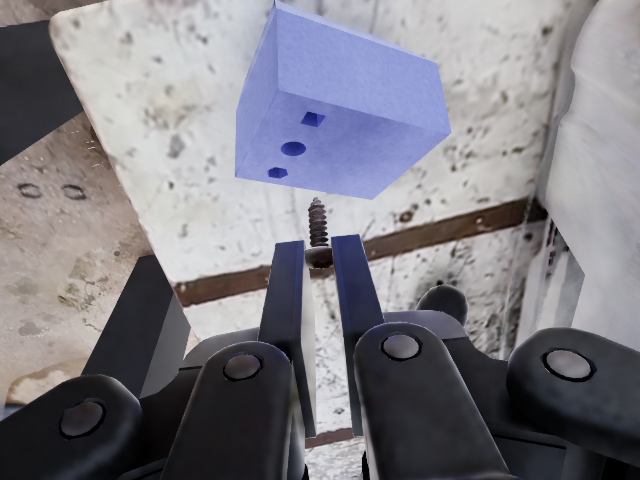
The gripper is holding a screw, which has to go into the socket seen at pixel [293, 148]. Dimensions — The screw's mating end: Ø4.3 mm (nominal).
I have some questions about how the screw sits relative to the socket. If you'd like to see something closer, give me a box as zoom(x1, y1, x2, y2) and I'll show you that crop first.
zoom(250, 130, 450, 330)
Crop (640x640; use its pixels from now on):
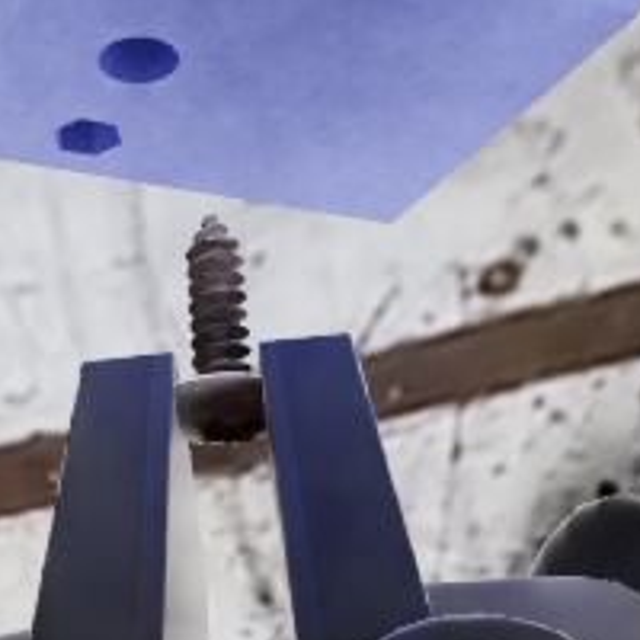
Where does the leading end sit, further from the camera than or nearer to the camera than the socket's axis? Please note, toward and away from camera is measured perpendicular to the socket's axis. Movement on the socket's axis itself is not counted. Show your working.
Leading end at (210, 218), socket at (138, 60)
Gap along the axis ≈ 15.3 mm
Pushed straight in, it lands at (200, 43)
Its miss has a component of 14.1 px nearer to the camera
Scale that way ≈ 7.31 px/mm
Offset = 14.1 / 7.31 = 1.9 mm
So: nearer
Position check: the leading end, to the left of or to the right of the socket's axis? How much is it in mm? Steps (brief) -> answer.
Leading end at (210, 218), socket at (138, 60)
Gap along the axis ≈ 15.3 mm
Pushed straight in, it lands at (200, 43)
Its miss has a component of 62.4 px to the right
Scale that way ≈ 12.68 px/mm
Offset = 62.4 / 12.68 = 4.9 mm
So: 4.9 mm right
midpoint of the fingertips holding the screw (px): (232, 466)
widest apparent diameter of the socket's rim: 81 px
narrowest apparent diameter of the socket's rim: 46 px
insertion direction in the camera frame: [-0.06, -0.93, 0.37]
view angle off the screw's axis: 62 degrees
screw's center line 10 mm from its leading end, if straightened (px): (217, 343)
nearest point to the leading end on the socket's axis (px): (145, 232)
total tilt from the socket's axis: 1 degree
